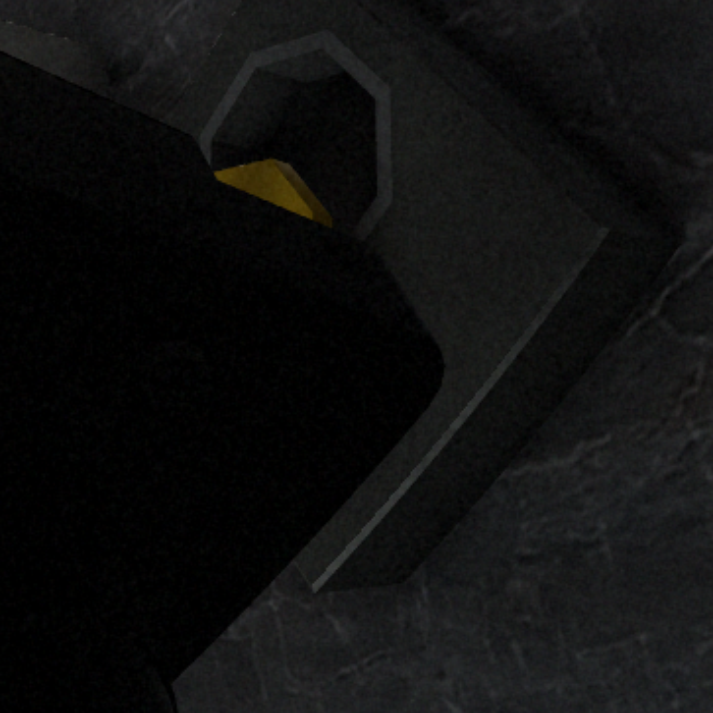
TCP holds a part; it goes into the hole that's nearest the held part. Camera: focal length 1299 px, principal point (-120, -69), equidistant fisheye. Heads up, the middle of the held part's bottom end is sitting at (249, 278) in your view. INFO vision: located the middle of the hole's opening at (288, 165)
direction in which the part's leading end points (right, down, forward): [0.86, 0.35, 0.36]
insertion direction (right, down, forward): [0.86, 0.26, 0.45]
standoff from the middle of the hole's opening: 0.6 cm
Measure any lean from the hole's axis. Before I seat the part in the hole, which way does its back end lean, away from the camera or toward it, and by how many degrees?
Away from the camera, by 4 degrees.
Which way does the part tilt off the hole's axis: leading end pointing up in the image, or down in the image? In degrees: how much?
5° down
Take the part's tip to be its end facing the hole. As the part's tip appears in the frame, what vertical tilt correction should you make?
Tip tilted up
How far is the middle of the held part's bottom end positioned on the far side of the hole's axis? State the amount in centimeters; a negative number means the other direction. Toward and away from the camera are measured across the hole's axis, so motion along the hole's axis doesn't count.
-0.2
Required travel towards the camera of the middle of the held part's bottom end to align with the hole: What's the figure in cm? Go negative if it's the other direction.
-0.2
